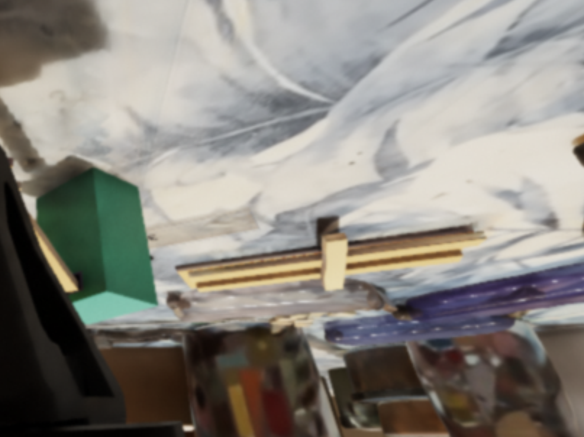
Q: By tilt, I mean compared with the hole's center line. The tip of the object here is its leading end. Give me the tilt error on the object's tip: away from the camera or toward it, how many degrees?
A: Away from the camera, 23°

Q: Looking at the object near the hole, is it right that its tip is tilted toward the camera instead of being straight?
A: No

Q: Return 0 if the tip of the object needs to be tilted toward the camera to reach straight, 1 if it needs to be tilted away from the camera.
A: 0

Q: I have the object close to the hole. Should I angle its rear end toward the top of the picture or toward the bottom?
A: Bottom

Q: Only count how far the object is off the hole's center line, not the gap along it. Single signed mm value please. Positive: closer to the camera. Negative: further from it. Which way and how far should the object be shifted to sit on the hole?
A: -2

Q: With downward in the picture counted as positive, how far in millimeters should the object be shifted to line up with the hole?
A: -1 mm
